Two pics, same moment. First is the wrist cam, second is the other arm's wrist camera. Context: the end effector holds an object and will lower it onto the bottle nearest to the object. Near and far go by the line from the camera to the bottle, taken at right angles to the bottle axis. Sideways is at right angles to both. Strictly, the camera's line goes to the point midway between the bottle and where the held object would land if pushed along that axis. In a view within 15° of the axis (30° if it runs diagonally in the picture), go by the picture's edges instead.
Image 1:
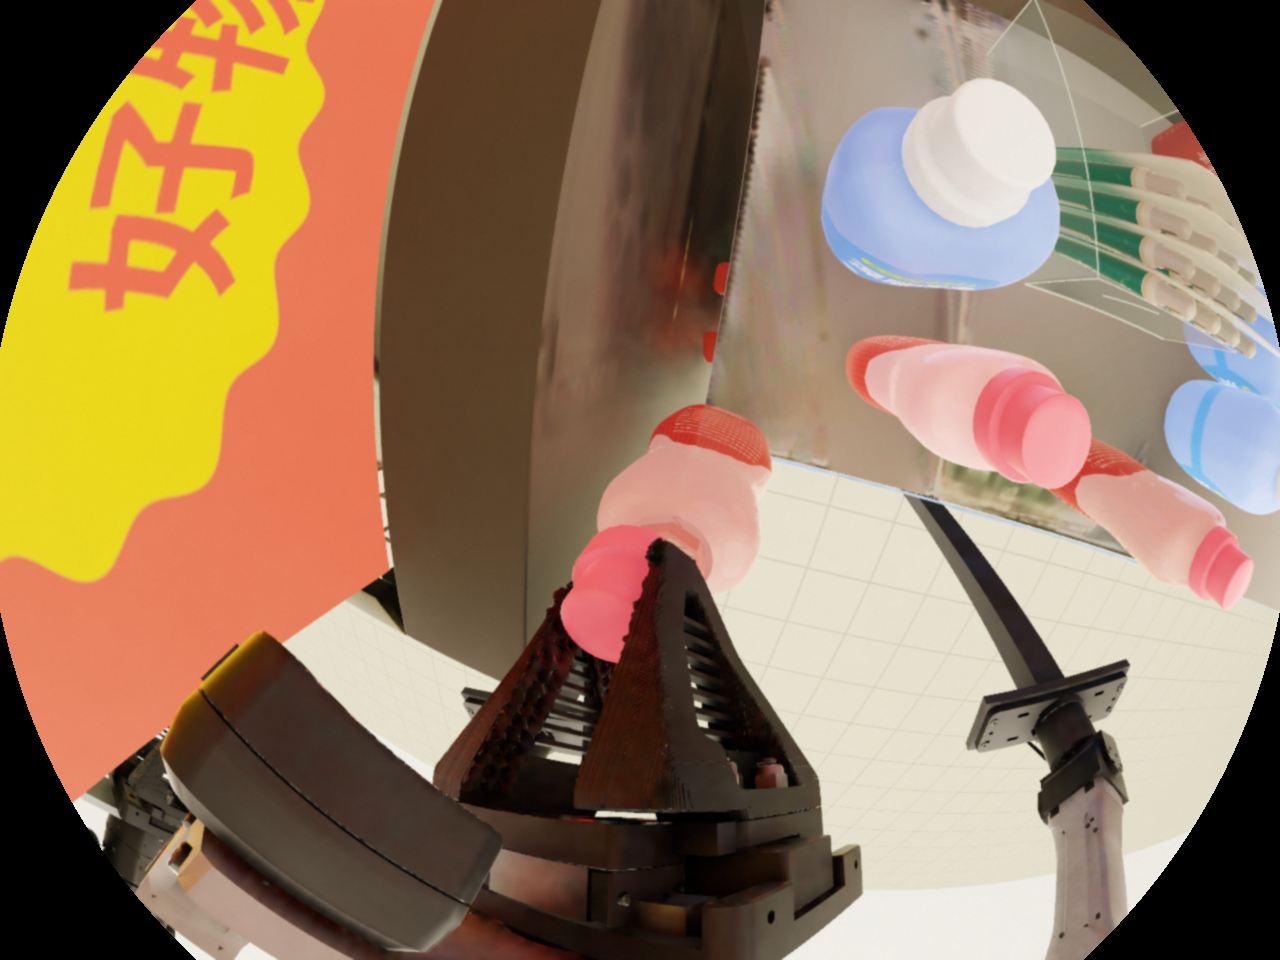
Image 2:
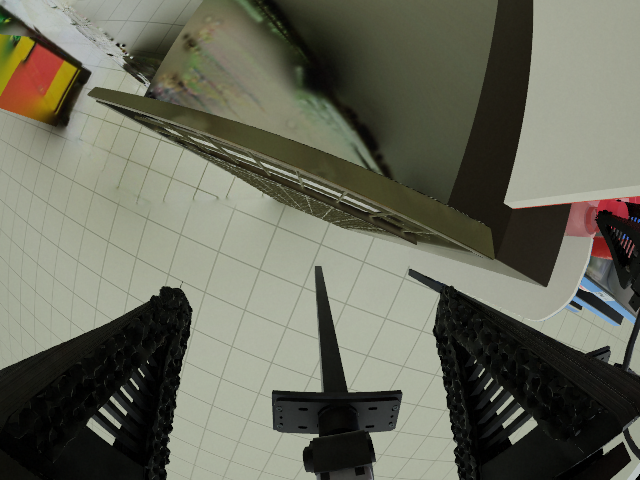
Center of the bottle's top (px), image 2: [596, 219]

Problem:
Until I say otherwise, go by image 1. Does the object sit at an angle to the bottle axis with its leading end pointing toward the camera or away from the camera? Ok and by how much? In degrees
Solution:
Toward, 5°

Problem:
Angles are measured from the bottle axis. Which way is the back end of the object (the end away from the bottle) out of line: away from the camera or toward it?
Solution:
Away from the camera
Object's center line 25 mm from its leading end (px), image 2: [621, 215]

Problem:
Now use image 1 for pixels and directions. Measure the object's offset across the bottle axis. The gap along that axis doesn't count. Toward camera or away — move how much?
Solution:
3.7 mm away from the camera.

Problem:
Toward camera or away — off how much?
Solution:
3.7 mm toward the camera.
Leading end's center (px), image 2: [605, 213]
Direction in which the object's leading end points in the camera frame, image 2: [0.04, -0.14, 0.99]
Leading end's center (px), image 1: [636, 574]
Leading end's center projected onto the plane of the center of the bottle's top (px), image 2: [595, 213]
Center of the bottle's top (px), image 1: [660, 569]
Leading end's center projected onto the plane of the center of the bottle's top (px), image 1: [648, 553]
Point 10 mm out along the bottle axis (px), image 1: [652, 584]

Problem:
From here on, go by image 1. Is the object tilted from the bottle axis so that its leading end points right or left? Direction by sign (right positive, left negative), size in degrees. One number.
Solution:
1
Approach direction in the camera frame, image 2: [-0.03, -0.07, 1.00]

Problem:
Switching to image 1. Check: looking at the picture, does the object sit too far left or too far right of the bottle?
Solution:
Too far left

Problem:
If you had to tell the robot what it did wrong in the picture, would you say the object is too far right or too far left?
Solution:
I'd say it's too far left.
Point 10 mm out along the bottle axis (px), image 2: [603, 219]

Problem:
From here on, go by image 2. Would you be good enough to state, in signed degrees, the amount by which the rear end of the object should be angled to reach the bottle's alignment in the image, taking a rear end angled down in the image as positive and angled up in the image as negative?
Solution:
-4°

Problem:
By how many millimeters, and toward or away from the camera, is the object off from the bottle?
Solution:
2.6 mm toward the camera.
